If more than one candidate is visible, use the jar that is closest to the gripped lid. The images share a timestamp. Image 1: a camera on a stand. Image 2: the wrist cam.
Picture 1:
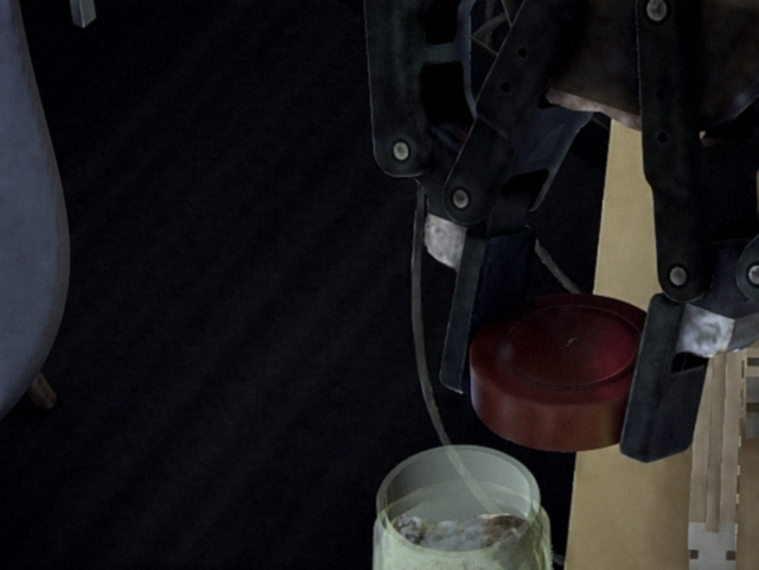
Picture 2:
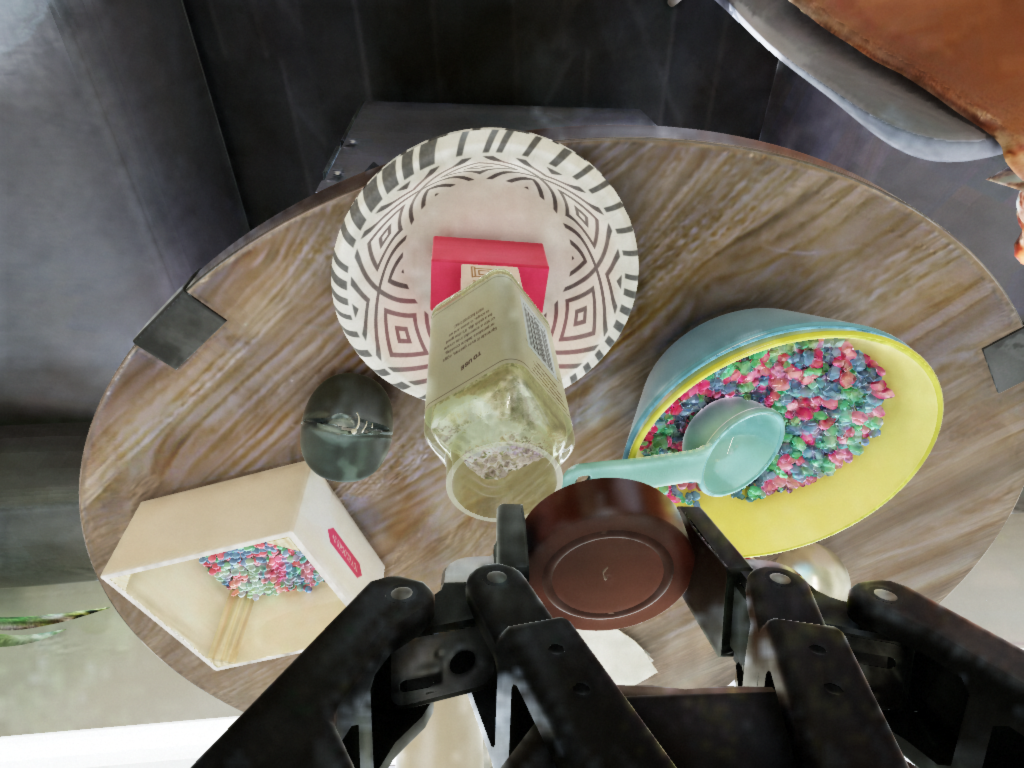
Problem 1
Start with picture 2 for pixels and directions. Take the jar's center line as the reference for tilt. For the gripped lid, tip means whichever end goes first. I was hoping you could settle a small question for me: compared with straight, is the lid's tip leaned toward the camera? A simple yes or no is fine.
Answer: No

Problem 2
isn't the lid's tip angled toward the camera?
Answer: no

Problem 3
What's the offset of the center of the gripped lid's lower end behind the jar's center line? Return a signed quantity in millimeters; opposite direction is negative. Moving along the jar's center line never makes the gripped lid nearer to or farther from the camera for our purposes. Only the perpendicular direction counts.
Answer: -9.7

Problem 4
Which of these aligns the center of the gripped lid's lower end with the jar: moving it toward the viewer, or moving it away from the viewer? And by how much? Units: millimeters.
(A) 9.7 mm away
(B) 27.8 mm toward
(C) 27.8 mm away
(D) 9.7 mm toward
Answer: A

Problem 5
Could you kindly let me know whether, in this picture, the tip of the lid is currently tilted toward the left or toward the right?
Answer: The tip is tilted toward the right.
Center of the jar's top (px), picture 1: (458, 500)
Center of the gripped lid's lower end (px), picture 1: (570, 392)
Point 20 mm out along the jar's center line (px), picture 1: (453, 436)
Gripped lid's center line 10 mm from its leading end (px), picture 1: (570, 356)
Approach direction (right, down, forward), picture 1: [0.06, 0.77, 0.63]
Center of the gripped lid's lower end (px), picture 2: (600, 540)
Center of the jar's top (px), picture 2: (504, 484)
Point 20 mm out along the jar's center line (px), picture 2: (508, 533)
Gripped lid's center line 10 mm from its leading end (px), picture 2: (606, 569)
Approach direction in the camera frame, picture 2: [-0.07, -0.61, 0.79]
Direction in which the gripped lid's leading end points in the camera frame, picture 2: [-0.03, -0.54, 0.84]
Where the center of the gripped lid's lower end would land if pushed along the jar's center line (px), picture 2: (579, 451)
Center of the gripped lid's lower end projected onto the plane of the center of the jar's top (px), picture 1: (574, 502)
